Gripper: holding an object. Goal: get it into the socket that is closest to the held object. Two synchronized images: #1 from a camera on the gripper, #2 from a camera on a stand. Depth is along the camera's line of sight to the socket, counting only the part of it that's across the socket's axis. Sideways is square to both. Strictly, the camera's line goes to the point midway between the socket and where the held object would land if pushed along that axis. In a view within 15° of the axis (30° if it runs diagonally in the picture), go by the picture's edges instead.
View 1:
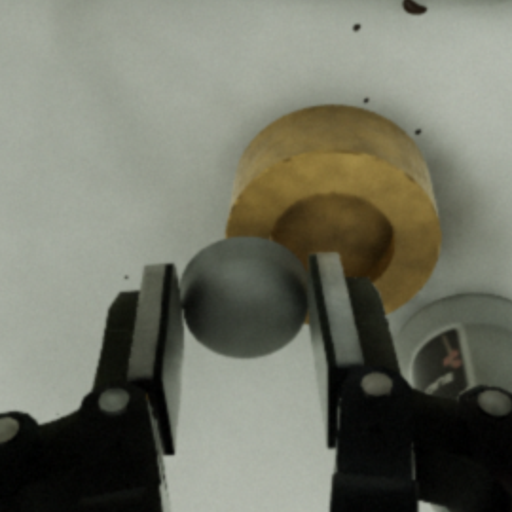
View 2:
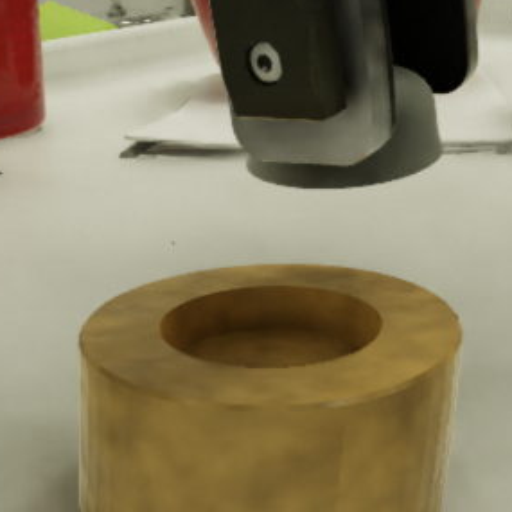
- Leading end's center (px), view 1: (244,290)
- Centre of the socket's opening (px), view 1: (331,245)
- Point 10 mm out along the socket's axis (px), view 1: (332,269)
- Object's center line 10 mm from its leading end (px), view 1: (245,317)
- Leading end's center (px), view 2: (344,154)
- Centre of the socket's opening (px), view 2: (270,322)
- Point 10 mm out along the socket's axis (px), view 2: (271,250)
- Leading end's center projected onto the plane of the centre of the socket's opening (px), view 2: (343,280)
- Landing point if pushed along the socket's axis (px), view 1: (250,243)

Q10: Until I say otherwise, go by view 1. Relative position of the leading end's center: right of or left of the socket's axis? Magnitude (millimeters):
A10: Left, 20.2 mm

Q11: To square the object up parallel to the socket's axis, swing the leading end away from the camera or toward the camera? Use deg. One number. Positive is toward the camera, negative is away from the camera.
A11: 1

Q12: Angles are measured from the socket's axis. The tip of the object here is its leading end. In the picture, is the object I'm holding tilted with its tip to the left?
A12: Yes

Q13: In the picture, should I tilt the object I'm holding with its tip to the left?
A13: No

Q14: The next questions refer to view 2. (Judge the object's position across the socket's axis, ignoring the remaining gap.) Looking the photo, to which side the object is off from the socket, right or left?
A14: Right
